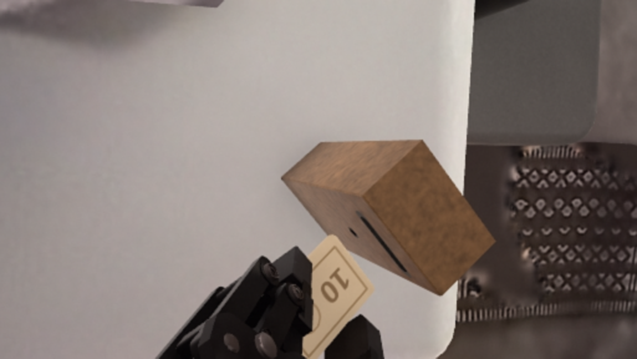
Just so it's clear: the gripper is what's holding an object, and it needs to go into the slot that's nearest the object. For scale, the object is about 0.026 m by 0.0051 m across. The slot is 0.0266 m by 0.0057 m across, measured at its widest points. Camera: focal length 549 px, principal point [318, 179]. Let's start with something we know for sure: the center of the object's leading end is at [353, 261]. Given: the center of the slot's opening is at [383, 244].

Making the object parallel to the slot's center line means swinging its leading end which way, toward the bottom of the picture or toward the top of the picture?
down
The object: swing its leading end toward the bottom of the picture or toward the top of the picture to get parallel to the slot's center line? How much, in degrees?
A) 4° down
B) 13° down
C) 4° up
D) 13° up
A
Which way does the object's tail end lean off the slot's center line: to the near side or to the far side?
near side
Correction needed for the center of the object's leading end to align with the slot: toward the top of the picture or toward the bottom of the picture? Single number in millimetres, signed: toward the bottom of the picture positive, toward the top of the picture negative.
3.2
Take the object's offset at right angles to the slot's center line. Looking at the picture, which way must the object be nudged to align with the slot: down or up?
Down
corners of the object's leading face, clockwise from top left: [328, 233], [335, 232], [378, 288], [370, 288]
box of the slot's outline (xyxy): [360, 216, 406, 272]
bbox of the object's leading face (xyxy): [328, 232, 378, 288]
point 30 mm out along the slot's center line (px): [321, 304]
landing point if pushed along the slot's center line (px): [377, 237]
